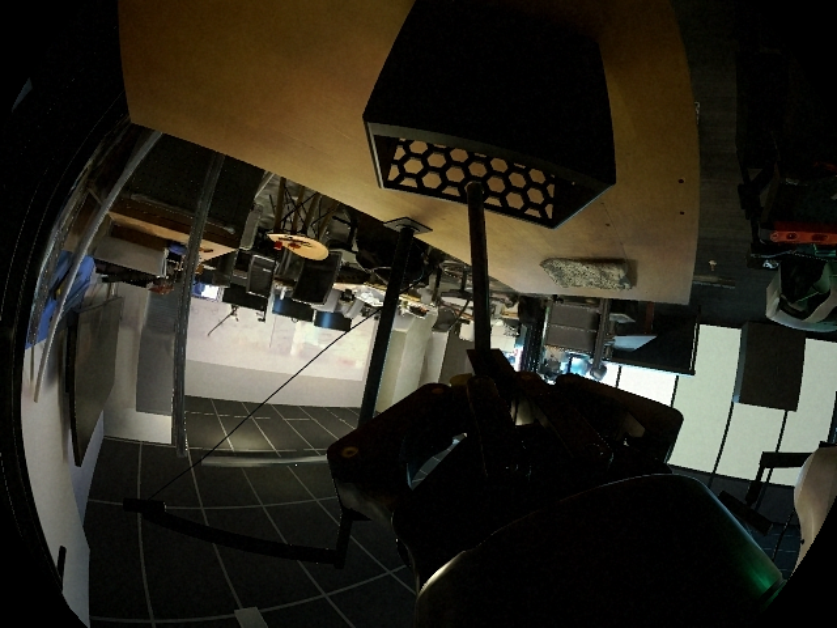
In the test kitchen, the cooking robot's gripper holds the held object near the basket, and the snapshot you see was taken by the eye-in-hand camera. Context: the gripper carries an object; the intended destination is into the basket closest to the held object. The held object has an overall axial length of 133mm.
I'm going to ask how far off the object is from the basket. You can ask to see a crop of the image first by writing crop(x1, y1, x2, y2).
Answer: crop(260, 0, 670, 410)
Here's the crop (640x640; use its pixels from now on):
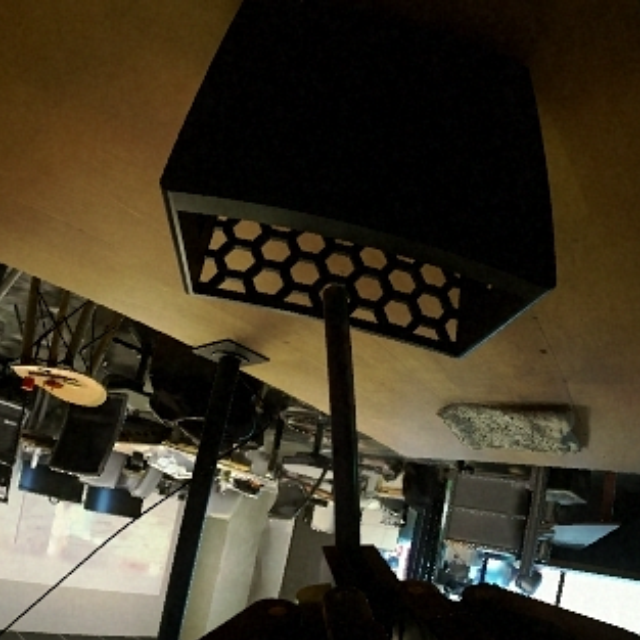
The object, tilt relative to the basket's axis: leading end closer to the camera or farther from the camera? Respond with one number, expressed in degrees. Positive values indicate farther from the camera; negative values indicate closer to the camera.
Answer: -4
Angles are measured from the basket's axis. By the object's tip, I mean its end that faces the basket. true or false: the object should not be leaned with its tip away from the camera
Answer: false
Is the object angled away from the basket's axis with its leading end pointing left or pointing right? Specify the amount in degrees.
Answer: 13° left
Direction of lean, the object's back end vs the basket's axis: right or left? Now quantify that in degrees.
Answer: 13° right
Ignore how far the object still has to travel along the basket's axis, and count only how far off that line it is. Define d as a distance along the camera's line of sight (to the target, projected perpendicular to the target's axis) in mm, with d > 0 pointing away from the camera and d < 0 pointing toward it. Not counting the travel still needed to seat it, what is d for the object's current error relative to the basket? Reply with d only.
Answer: -2.6
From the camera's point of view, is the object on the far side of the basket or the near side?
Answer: The near side
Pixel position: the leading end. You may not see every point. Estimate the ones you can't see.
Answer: (334, 288)
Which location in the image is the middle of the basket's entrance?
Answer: (343, 288)
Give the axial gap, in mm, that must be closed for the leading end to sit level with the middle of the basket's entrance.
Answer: 2.4 mm
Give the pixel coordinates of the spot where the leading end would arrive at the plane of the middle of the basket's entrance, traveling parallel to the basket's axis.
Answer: (335, 283)
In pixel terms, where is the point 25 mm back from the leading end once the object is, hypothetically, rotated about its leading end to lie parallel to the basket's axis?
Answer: (323, 348)
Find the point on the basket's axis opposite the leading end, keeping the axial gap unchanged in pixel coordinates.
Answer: (342, 293)
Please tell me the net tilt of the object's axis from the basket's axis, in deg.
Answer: 14
